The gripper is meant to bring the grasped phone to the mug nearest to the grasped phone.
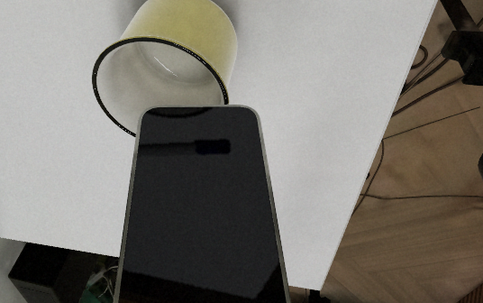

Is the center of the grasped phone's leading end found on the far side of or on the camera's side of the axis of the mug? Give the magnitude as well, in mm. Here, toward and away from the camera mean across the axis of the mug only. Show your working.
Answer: Leading end at (199, 108), mug at (158, 99)
Gap along the axis ≈ 12.5 mm
Pushed straight in, it lands at (203, 96)
Its miss has a component of 19.1 px towards the camera
Scale that way ≈ 1.09 px/mm
Offset = 19.1 / 1.09 = 17.5 mm
Answer: 17.5 mm to the camera's side
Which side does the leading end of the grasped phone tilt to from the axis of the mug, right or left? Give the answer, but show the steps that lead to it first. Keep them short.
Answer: Leading end at (199, 108)
50 mm back along its center line: (200, 173)
If it were straight, that would be at (180, 169)
The difference has a component of 20.3 px right
At about 1.83 px/mm, that's 20.3 / 1.83 = 11.1 mm
Its back end leans asin(11.1 / 50) = 13° that way, so its leading end points left
Answer: left
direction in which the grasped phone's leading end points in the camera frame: [-0.03, -0.73, 0.68]
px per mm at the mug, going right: 1.5
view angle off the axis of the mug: 44°
